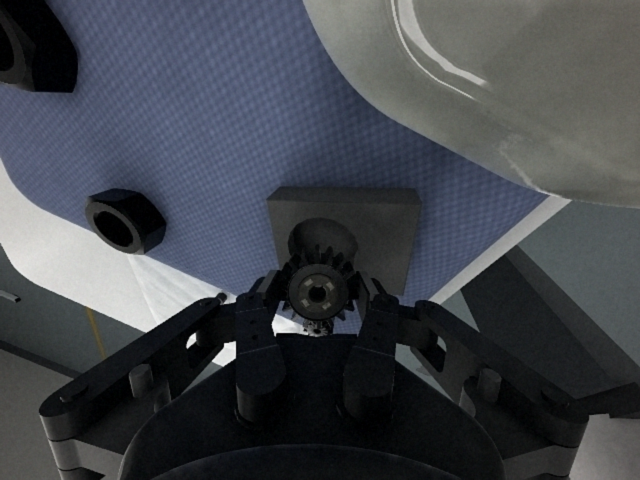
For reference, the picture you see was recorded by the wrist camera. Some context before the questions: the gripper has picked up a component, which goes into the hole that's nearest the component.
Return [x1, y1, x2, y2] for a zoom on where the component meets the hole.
[230, 170, 390, 330]
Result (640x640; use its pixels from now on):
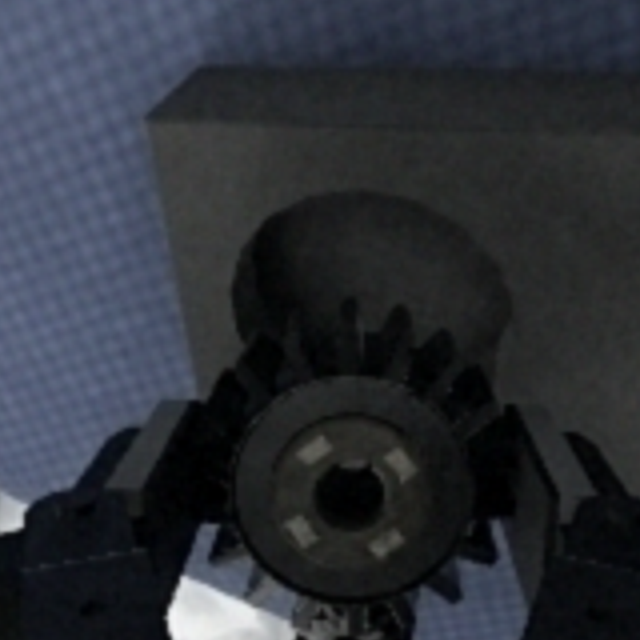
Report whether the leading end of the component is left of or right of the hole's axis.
right
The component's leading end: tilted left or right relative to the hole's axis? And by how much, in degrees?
5° left
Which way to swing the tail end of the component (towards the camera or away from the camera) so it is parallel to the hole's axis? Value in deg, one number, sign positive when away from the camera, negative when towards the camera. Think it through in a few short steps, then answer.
Leading end at [353, 441]
20 mm back along its center line: [351, 489]
If it were straight, that would be at [327, 527]
The difference has a component of 35.0 px towards the camera
At about 4.4 px/mm, that's 35.0 / 4.4 = 8.0 mm
Its tail end leans asin(8.0 / 20) = 24° that way, so its leading end points away from the camera
So: +24
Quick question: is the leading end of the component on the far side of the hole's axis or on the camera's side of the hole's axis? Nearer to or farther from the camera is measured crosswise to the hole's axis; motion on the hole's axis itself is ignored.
far side
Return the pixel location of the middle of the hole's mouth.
[368, 319]
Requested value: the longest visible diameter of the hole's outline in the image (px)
288
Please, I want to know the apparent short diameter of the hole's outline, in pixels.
232
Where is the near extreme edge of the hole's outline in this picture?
[406, 197]
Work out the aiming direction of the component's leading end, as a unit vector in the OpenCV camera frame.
[0.00, -0.19, 0.98]
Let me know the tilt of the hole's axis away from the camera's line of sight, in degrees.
36
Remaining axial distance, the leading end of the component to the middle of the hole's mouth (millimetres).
17.7 mm
